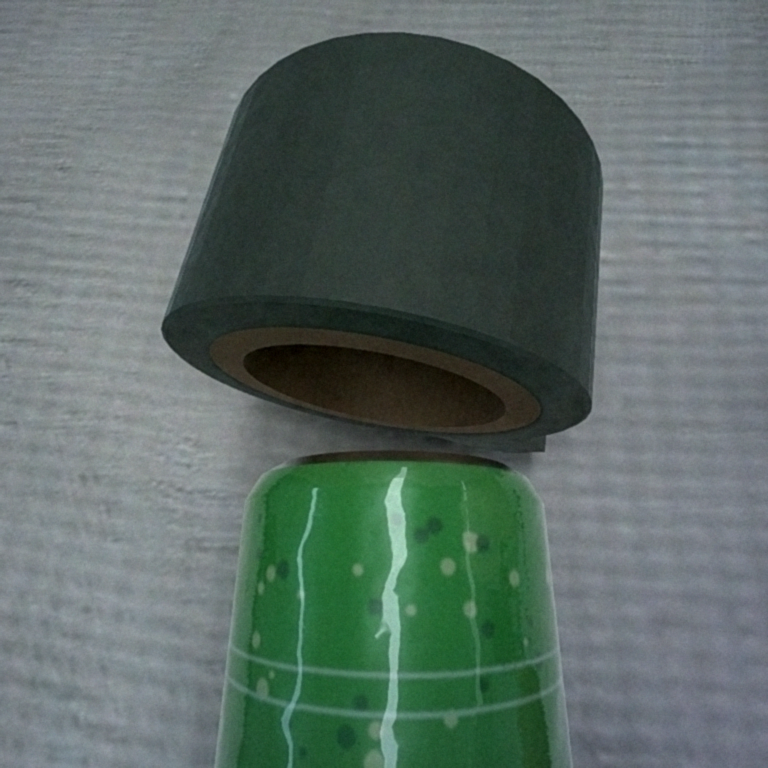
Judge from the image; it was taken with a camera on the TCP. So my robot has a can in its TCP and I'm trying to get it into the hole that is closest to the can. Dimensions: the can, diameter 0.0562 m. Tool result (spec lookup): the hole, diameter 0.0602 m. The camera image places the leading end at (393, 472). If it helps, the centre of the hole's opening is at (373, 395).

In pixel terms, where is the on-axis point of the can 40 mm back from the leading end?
(392, 707)
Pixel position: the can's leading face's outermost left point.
(270, 470)
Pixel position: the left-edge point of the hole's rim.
(247, 372)
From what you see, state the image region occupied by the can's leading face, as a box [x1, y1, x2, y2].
[267, 447, 520, 486]
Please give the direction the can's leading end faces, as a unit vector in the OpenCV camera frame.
[0.01, -0.94, 0.34]
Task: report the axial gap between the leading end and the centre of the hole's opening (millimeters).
17.4 mm
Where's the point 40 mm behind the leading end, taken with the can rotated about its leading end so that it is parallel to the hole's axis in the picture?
(355, 697)
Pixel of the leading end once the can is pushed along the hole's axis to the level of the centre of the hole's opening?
(407, 390)
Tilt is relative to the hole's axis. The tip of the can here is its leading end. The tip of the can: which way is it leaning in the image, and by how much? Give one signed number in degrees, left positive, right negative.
9°
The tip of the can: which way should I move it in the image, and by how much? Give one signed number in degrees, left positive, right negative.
-9°
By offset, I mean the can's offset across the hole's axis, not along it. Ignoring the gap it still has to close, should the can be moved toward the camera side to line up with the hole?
No
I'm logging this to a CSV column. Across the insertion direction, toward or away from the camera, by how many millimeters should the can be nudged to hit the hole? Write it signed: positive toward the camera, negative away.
-9.5
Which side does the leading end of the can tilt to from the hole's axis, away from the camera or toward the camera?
away
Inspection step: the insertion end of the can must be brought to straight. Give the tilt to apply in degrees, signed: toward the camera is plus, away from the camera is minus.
4°
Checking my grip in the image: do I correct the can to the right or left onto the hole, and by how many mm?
Left, 7.3 mm
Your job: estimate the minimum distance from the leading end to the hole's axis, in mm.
12.0 mm
